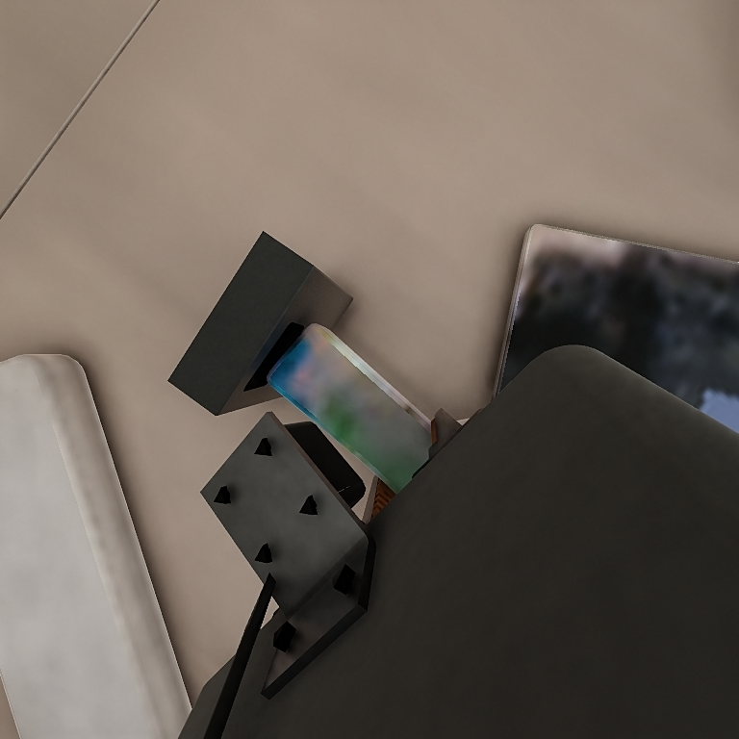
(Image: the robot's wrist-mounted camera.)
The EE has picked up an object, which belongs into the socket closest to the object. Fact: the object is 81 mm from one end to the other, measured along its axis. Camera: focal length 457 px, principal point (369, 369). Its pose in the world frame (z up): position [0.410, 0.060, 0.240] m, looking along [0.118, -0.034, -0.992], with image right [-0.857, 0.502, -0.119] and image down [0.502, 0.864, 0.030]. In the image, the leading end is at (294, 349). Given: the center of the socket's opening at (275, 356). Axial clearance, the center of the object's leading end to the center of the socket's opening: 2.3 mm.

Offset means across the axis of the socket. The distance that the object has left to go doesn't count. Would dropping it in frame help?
Yes

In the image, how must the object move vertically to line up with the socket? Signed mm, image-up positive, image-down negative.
-6.7 mm

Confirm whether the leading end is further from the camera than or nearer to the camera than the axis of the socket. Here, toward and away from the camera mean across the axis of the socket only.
further

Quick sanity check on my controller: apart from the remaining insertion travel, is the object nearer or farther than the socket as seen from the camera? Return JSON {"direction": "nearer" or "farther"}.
{"direction": "farther"}

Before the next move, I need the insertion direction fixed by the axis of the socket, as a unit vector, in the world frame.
[0.42, -0.91, 0.00]

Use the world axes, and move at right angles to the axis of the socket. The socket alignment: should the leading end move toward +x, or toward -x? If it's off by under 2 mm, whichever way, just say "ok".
+x

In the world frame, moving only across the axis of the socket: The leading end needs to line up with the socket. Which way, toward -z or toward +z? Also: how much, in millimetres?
+z, 9.0 mm

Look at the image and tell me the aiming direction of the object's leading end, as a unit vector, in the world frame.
[0.33, -0.94, -0.01]

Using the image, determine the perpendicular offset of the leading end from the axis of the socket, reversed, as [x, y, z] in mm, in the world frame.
[4.8, 2.3, 9.0]
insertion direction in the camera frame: [-0.82, -0.57, 0.08]
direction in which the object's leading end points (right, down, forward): [-0.76, -0.65, 0.08]
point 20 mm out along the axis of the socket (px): (316, 385)
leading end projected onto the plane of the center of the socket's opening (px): (289, 346)
